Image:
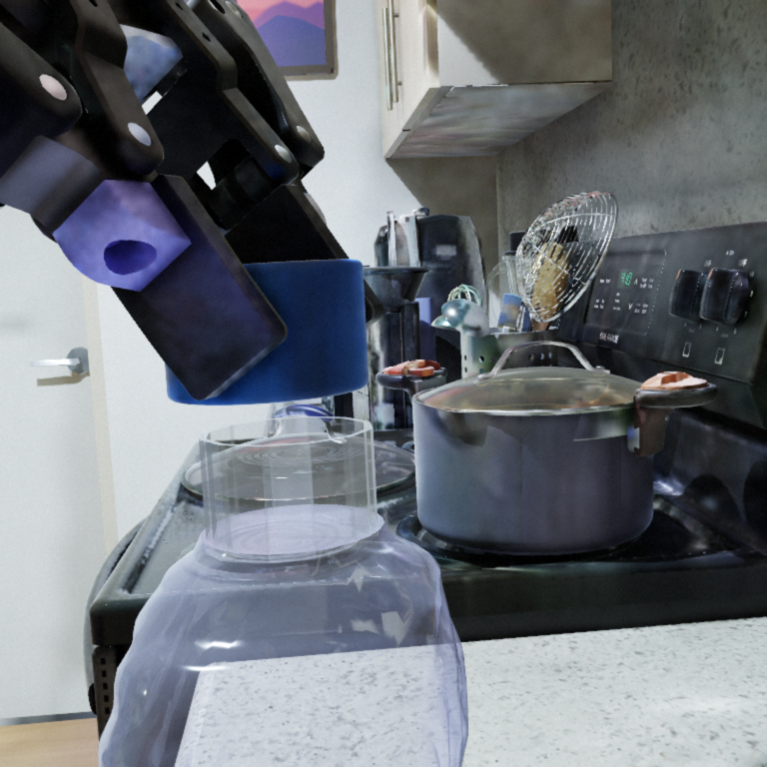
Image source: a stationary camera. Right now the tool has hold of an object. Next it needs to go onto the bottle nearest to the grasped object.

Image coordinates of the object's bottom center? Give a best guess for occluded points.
(269, 392)
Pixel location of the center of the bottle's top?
(286, 430)
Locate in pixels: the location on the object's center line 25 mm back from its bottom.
(261, 272)
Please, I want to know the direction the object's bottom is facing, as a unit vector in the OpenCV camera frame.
[0.05, 0.99, 0.11]
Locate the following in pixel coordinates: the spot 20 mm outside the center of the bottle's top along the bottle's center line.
(280, 334)
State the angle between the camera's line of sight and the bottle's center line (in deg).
81°
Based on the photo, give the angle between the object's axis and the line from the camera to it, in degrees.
84°
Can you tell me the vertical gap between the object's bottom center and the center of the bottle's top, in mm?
7.6 mm
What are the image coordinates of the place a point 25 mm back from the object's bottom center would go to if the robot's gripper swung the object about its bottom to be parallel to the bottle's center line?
(261, 272)
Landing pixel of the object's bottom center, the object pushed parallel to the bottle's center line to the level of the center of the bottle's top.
(271, 428)
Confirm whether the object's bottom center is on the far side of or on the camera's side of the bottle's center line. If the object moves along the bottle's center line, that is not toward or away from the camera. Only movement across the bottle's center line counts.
far side
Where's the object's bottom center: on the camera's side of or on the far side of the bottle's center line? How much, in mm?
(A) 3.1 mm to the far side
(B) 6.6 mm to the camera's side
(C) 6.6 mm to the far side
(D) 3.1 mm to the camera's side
A
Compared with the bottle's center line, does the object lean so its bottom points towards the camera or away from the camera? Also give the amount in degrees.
towards, 1°
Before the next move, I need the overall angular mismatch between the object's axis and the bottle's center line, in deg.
1°
